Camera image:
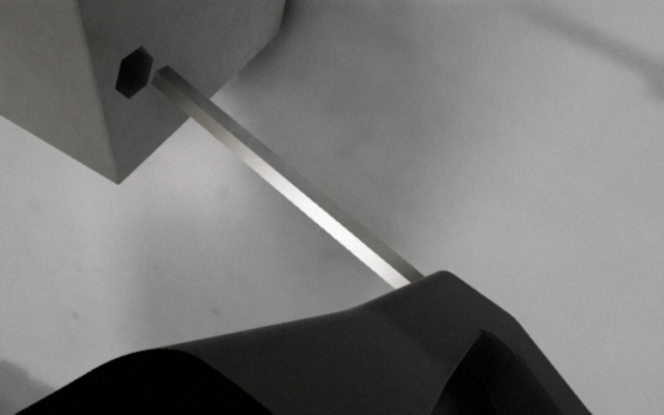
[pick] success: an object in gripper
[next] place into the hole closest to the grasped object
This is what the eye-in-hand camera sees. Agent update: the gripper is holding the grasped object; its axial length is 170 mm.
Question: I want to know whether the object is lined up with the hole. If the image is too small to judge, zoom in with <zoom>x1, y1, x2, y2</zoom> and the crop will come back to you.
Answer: <zoom>30, 0, 280, 250</zoom>
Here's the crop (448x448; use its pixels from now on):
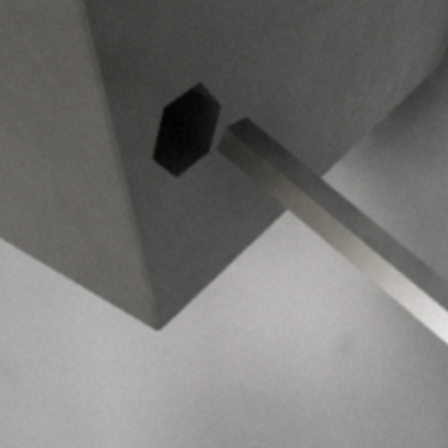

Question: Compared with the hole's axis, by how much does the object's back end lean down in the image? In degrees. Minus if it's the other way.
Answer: +9

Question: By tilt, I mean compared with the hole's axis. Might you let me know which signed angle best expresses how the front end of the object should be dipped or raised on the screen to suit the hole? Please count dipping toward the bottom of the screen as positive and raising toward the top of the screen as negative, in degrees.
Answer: +9°

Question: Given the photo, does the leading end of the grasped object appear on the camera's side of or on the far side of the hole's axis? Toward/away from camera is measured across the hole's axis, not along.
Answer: camera's side

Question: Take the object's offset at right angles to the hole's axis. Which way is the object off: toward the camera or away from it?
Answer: Toward the camera, 1.9 mm.

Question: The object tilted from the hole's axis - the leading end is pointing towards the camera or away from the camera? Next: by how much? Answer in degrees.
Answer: 10 deg away

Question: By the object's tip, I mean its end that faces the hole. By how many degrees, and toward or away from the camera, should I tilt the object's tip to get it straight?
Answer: 10 degrees, toward the camera.

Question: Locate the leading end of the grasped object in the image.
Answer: (238, 139)

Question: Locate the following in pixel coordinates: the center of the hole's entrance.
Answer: (188, 131)

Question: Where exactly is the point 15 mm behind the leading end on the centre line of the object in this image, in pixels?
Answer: (343, 226)

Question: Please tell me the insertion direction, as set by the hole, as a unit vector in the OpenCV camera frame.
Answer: [-0.86, -0.51, 0.02]

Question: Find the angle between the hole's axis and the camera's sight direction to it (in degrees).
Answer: 60

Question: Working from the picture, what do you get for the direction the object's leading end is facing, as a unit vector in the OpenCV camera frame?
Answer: [-0.76, -0.63, 0.18]

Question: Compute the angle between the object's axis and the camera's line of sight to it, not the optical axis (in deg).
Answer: 53

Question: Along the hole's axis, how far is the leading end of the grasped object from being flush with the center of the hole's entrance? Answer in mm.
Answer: 6.0 mm

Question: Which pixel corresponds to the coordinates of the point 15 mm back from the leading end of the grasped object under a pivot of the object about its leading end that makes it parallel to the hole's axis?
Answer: (364, 213)

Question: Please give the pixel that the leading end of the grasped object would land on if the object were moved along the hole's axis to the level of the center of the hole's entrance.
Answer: (187, 109)

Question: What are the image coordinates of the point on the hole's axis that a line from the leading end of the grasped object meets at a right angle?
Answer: (237, 159)
